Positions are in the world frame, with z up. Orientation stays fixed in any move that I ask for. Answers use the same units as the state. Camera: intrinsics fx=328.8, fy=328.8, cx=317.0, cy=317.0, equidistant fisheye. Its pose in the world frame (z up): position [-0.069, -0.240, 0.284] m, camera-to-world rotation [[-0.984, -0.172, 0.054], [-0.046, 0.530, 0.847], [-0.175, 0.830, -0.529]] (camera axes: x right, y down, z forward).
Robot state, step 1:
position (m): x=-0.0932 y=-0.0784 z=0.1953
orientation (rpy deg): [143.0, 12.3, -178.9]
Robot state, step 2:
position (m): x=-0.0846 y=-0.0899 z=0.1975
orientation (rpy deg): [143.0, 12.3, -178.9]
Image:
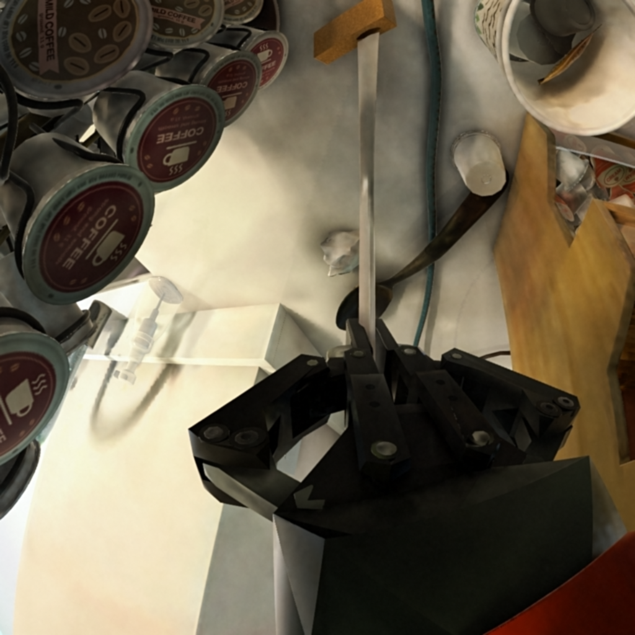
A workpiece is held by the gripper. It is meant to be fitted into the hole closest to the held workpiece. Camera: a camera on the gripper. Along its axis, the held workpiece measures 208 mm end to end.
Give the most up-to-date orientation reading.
[143.0, 12.3, -178.9]
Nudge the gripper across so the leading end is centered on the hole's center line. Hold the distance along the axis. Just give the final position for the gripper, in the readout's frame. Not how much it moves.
x=-0.0845 y=-0.0912 z=0.1985
